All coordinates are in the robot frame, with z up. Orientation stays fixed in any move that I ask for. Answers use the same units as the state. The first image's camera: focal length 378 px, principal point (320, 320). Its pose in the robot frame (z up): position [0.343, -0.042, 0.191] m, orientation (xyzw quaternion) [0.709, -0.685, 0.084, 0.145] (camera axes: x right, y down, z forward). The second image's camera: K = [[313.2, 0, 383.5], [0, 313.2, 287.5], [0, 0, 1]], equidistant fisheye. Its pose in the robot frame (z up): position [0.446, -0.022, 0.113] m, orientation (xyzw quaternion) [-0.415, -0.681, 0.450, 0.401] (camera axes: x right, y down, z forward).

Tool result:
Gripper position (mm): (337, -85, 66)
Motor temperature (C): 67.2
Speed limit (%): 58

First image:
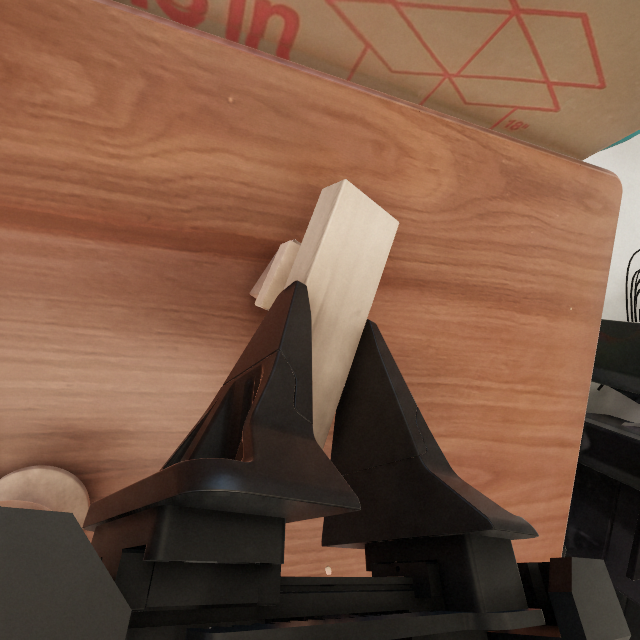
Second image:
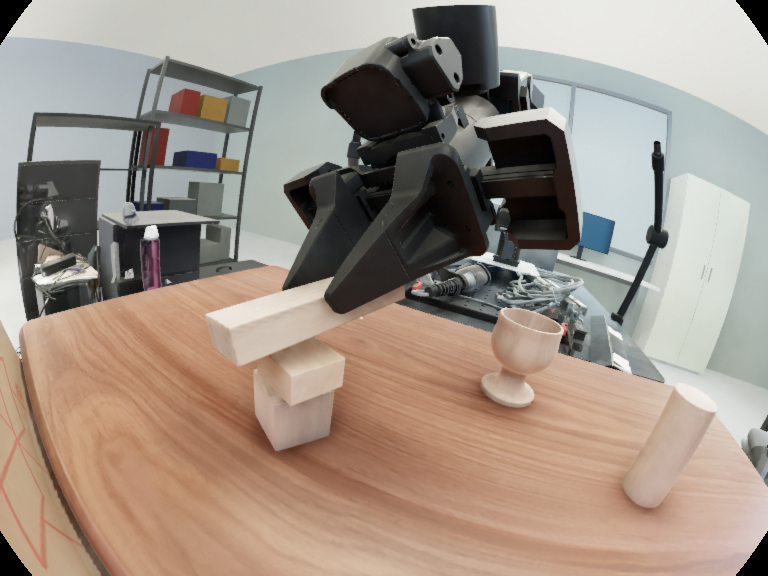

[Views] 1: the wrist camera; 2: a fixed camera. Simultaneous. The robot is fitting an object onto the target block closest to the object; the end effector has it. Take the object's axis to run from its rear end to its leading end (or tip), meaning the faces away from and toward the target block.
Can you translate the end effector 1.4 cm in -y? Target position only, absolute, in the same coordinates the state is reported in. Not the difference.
(337, -99, 66)
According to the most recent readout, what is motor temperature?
67.2 C
